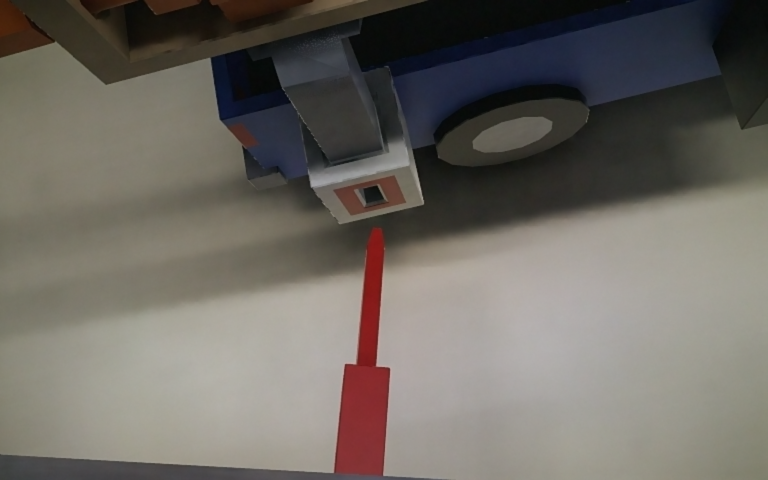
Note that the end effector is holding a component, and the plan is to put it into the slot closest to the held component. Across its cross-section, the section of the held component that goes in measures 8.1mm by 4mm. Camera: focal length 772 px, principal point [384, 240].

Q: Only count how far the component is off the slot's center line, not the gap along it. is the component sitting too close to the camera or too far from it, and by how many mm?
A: too far from the camera, 3.6 mm
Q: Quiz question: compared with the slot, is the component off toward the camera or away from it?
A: Away from it
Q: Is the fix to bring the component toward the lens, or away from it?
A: Toward the lens, 3.6 mm.
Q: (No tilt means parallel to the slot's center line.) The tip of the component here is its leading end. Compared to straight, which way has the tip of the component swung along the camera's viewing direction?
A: Away from the camera
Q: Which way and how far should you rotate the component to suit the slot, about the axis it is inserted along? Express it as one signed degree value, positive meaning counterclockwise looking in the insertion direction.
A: +14°
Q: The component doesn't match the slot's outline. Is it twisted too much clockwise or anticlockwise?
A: clockwise
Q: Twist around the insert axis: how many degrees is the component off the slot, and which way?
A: 14°, clockwise
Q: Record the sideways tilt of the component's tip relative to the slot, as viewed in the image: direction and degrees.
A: Right, 14°
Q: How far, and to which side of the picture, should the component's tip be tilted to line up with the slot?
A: 14° to the left
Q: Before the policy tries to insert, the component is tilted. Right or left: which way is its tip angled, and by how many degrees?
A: Right, 14 degrees
